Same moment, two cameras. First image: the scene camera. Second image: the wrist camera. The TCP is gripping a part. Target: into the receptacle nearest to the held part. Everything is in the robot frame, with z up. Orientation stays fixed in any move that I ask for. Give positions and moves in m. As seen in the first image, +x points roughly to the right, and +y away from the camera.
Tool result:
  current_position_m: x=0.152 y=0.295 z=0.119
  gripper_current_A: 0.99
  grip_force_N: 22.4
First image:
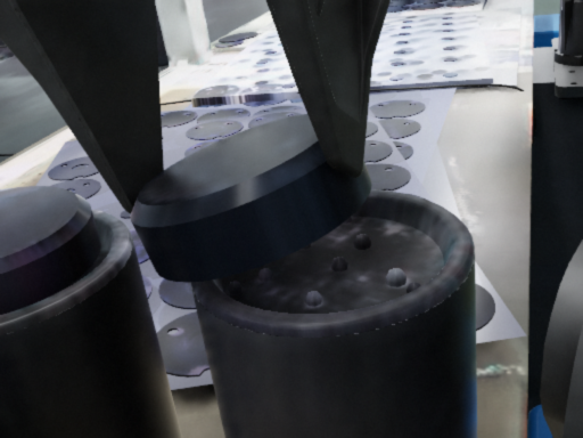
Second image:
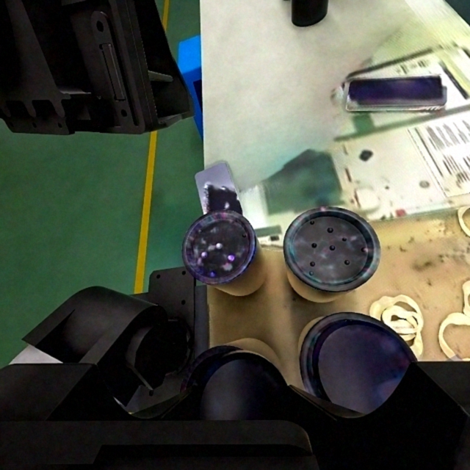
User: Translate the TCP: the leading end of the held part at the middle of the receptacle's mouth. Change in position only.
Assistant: x=0.016 y=-0.003 z=-0.009
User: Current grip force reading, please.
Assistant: 22.4 N
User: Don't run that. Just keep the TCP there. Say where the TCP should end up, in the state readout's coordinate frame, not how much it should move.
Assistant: x=0.152 y=0.295 z=0.119
